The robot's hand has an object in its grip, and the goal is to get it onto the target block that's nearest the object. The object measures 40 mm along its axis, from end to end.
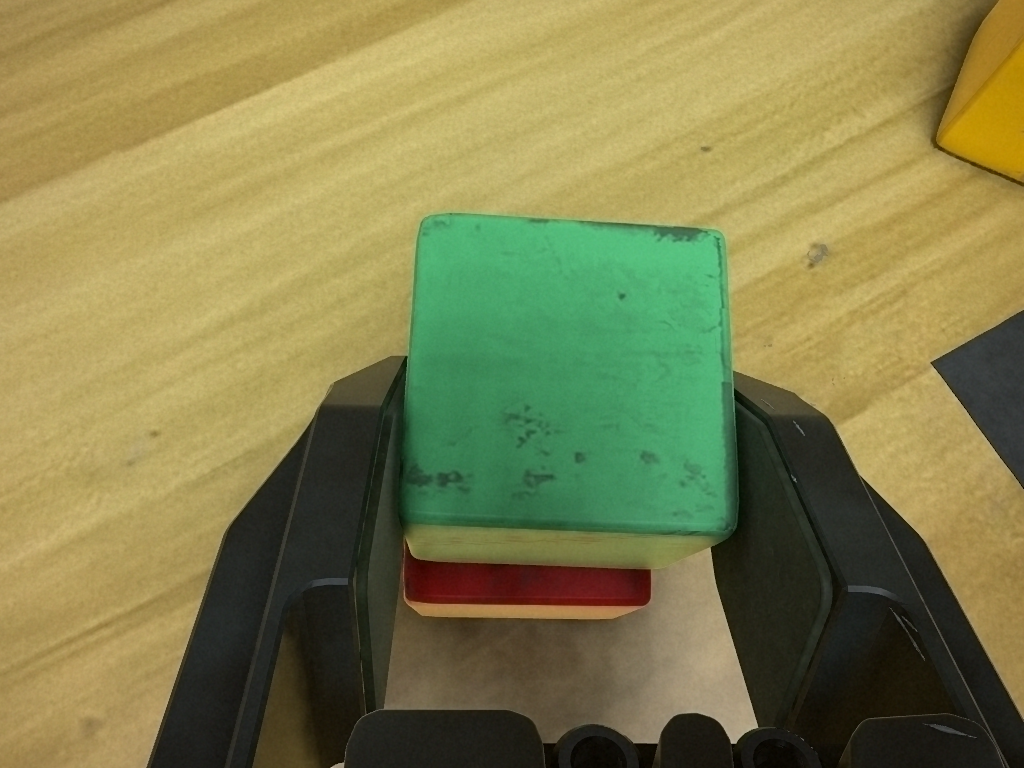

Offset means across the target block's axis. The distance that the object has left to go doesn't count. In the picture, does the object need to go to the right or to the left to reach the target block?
It needs to go to the left.
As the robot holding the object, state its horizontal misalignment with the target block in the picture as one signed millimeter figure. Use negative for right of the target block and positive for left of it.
-1.9 mm
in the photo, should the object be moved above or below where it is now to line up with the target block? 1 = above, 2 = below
2
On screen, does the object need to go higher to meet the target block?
No
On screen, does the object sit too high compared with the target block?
Yes
